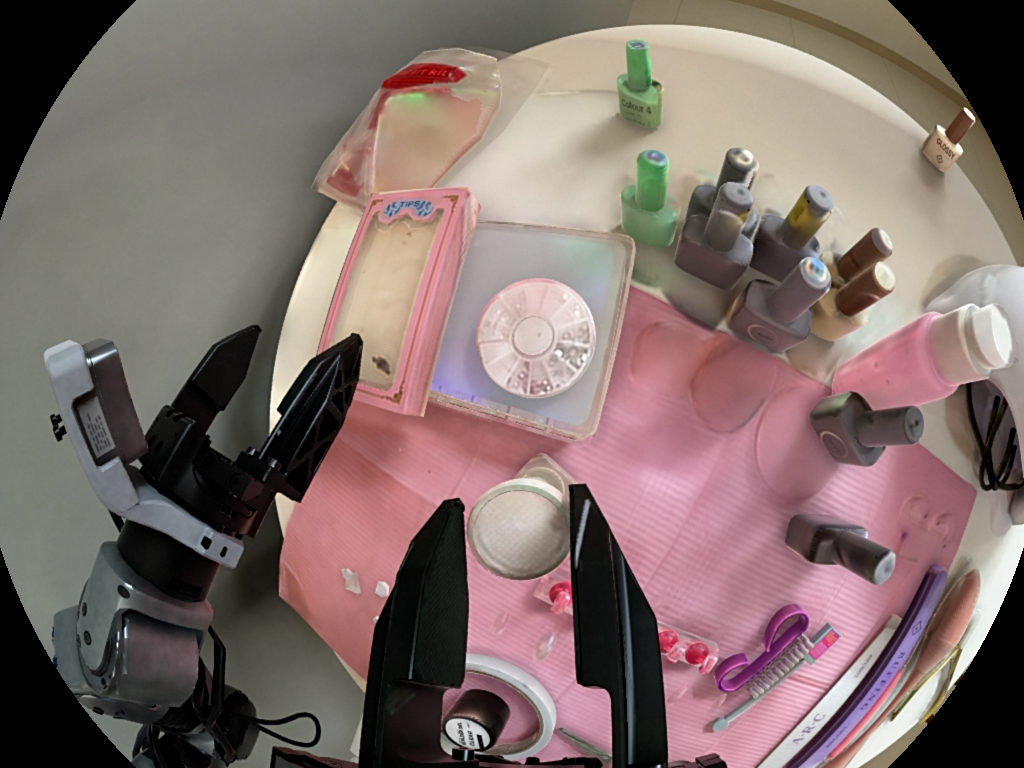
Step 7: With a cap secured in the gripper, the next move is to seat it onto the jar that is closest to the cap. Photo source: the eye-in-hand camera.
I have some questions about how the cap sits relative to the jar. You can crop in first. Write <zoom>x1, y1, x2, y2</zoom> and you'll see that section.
<zoom>410, 410, 650, 650</zoom>
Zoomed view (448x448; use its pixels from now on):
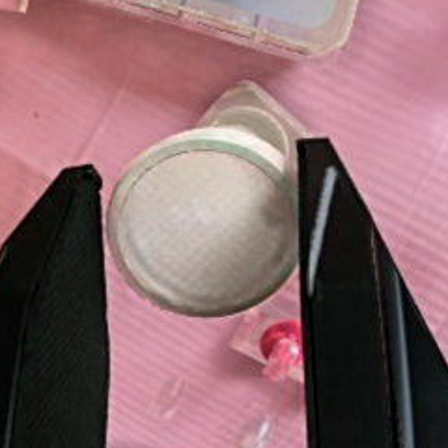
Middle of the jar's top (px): (239, 153)
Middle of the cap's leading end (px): (211, 220)
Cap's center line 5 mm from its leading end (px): (205, 229)
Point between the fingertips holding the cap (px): (200, 162)
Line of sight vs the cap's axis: 19°
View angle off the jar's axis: 15°

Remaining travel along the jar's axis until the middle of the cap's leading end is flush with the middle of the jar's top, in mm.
Can't tell exactly from nearly end-on: probably 66 to 86 mm. A side view would help.
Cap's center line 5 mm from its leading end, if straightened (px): (202, 228)
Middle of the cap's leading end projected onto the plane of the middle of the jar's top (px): (285, 148)

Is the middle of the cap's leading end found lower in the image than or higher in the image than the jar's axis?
Higher

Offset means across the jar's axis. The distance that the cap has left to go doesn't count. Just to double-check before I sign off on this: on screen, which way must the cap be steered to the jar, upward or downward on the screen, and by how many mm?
Downward, 1.5 mm

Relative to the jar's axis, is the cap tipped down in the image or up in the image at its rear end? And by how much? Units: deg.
2° down
